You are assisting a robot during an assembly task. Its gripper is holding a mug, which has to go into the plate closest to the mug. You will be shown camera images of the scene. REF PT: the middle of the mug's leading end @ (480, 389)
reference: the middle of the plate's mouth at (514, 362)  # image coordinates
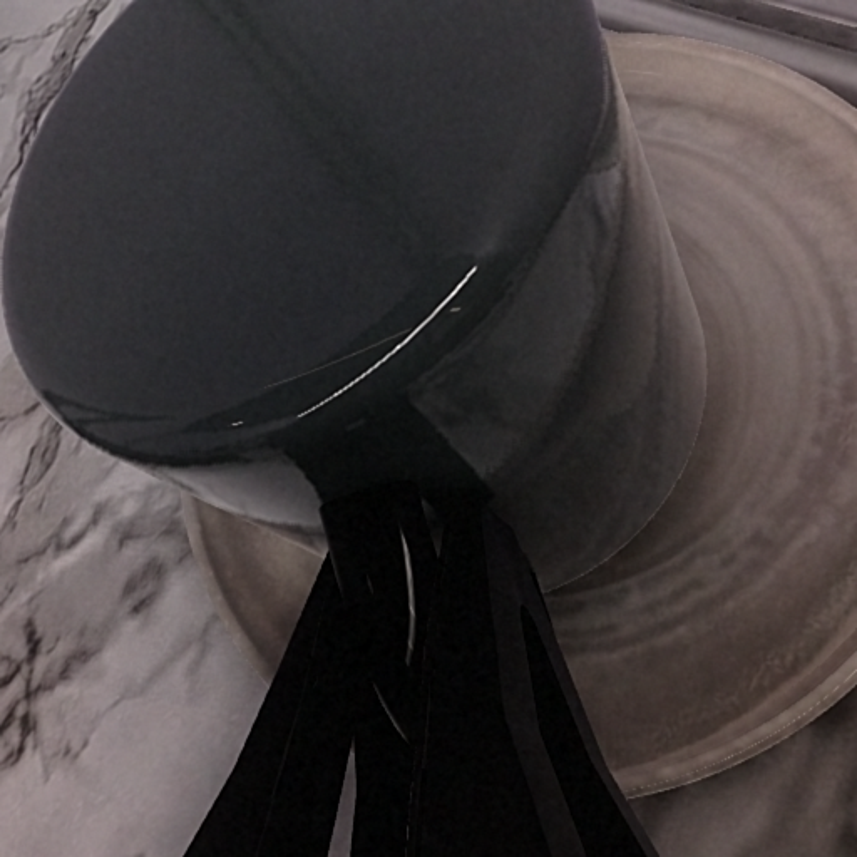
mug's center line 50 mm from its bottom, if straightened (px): (394, 283)
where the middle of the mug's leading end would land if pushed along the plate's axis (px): (488, 398)
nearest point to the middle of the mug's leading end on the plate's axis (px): (508, 352)
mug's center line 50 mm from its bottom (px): (379, 276)

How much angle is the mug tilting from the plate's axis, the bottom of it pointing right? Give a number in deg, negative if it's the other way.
3

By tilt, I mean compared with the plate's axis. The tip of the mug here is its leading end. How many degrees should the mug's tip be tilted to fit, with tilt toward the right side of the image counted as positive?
-3°

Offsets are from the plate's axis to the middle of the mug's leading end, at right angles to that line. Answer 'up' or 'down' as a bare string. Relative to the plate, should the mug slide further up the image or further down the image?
up

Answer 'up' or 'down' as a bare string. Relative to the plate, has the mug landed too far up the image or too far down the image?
down

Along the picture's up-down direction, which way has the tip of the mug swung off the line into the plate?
Downward

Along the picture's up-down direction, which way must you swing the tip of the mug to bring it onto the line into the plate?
Upward
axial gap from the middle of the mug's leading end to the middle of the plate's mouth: 5.7 mm

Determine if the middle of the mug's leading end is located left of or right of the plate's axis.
left

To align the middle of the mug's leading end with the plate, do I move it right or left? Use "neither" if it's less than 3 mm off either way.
right
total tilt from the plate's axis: 4°
